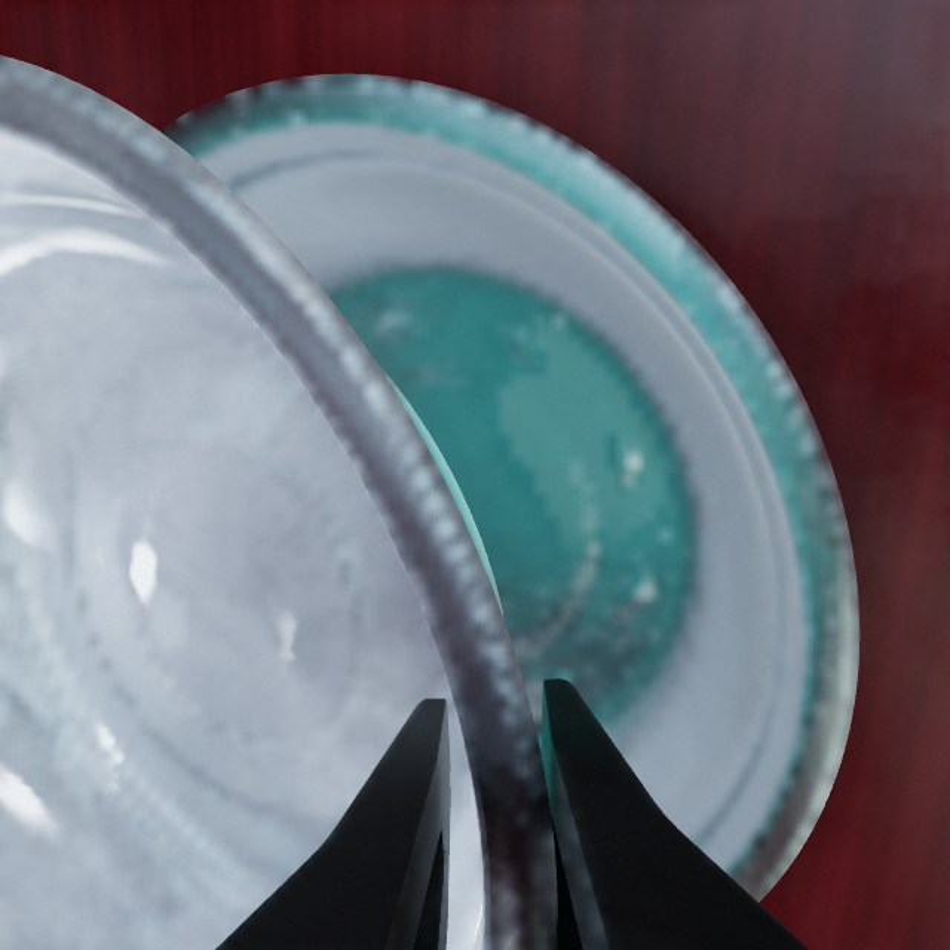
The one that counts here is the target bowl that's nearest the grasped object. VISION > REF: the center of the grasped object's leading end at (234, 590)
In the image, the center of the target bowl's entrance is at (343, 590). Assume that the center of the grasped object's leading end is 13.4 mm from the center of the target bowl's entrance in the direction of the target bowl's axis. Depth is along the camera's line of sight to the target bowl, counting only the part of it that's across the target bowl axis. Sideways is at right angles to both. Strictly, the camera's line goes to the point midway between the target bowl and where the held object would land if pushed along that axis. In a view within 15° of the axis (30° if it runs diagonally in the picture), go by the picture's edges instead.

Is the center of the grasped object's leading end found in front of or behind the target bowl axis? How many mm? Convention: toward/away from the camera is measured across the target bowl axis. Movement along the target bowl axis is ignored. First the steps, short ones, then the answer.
Leading end at (234, 590), target bowl at (343, 590)
Gap along the axis ≈ 13.4 mm
Pushed straight in, it lands at (278, 565)
Its miss has a component of 42.3 px away from the viewer
Scale that way ≈ 3.71 px/mm
Offset = 42.3 / 3.71 = 11.4 mm
So: 11.4 mm behind
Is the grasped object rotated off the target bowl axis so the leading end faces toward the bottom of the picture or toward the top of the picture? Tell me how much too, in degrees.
3° down
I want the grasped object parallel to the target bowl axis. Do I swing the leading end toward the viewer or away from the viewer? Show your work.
Leading end at (234, 590)
30 mm back along its center line: (103, 656)
If it were straight, that would be at (111, 661)
The difference has a component of 4.6 px away from the viewer
At about 3.8 px/mm, that's 4.6 / 3.8 = 1.2 mm
Its tail end leans asin(1.2 / 30) = 2° that way, so its leading end points toward the viewer
So: away
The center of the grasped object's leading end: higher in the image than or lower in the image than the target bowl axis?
higher
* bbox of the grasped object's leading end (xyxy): [53, 316, 470, 835]
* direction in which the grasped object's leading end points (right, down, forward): [0.49, -0.25, 0.83]
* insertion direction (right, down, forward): [0.44, -0.27, 0.85]
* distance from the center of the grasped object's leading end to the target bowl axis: 16.0 mm
